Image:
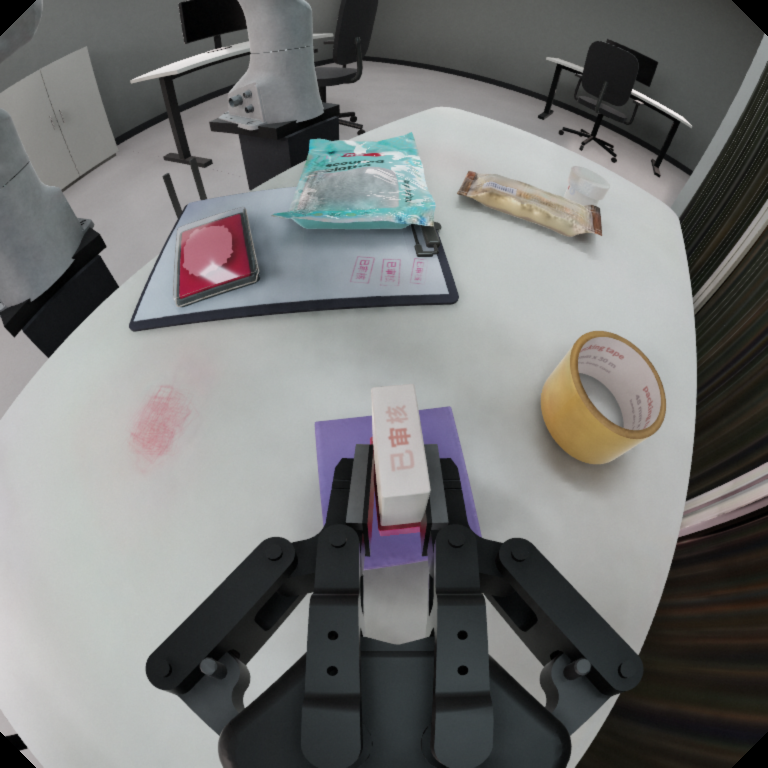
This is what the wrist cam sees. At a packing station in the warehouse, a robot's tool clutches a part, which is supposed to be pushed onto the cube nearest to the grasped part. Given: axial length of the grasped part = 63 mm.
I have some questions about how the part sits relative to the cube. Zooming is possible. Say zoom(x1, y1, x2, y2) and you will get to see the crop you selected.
zoom(210, 330, 520, 640)
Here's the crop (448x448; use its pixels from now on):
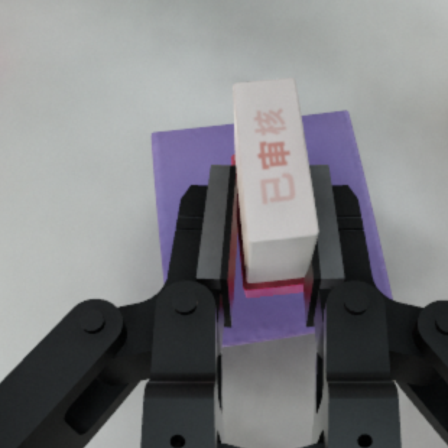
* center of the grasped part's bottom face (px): (269,233)
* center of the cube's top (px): (268,223)
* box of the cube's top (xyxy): [149, 108, 397, 351]
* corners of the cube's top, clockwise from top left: (149,131), (349,108), (397,314), (171,351)
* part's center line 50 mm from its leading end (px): (272,177)
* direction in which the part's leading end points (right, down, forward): [0.02, 0.51, 0.86]

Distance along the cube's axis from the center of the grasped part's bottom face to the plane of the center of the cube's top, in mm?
Unclear from nearly end-on: probably 0 to 11 mm. A side view would settle it.
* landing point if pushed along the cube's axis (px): (268,235)

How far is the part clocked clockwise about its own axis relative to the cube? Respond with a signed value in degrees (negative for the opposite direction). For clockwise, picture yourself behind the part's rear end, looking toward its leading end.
3

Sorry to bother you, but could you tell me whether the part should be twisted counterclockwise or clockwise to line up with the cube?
Counterclockwise

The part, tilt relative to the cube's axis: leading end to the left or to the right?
right

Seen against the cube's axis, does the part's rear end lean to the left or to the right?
left

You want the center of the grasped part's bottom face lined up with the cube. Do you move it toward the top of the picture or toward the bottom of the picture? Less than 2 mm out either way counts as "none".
up

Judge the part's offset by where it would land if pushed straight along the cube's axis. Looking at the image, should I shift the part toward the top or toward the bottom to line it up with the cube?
Shift it toward the top of the image.

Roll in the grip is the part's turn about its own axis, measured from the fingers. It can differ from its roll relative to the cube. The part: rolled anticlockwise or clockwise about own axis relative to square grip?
anticlockwise
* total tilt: 4 degrees
